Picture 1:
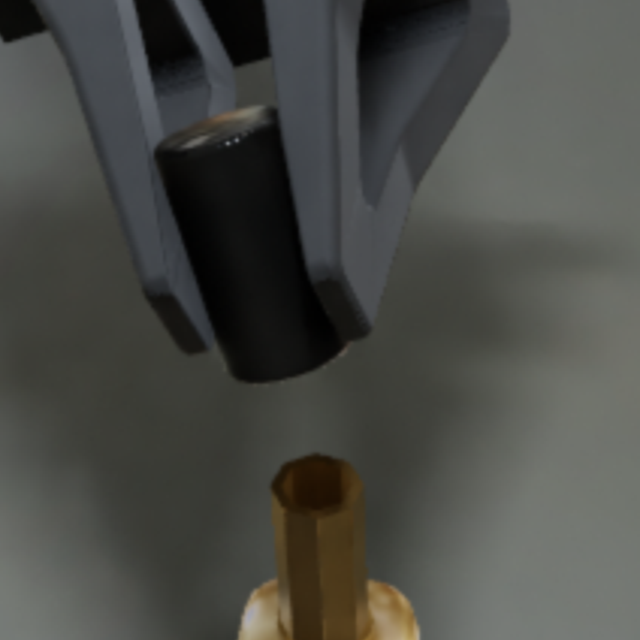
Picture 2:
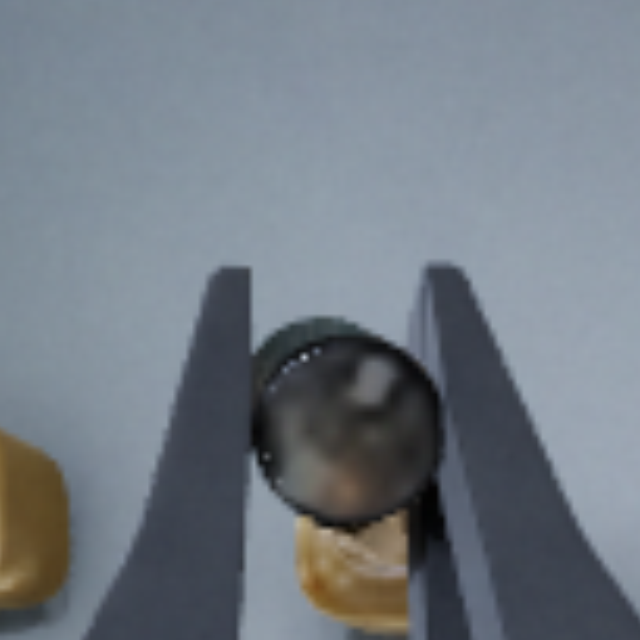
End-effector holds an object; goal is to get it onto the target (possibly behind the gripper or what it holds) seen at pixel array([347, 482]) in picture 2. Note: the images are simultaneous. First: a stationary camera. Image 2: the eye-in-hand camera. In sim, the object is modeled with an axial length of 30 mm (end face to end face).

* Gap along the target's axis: 25.3 mm
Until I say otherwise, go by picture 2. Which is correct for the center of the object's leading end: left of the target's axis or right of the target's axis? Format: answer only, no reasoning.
Right
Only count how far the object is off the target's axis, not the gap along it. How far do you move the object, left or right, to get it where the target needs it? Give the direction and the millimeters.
2.0 mm left
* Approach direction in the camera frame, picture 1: [0.12, 0.81, 0.58]
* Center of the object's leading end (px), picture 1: (291, 357)
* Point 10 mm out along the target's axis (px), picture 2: (330, 466)
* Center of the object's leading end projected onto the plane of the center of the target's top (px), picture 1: (300, 508)
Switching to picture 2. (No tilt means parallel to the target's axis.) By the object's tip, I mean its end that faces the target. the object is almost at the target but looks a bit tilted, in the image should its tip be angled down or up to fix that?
its tip should be angled down.
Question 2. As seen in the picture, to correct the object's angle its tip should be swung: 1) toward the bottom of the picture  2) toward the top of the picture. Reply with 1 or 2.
1
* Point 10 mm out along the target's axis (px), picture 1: (314, 428)
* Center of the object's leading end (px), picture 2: (321, 396)
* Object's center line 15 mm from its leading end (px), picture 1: (253, 242)
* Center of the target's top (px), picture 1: (317, 485)
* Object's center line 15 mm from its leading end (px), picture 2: (335, 412)
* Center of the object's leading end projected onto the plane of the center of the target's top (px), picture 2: (364, 446)
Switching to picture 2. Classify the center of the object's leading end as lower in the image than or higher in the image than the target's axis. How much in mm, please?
4.1 mm higher
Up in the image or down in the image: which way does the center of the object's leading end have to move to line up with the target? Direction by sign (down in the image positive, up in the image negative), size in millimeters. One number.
4.1
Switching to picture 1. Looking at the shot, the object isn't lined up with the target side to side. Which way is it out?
Left
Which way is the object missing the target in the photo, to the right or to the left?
It's missing it to the left.
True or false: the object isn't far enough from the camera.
True
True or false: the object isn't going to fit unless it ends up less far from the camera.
False
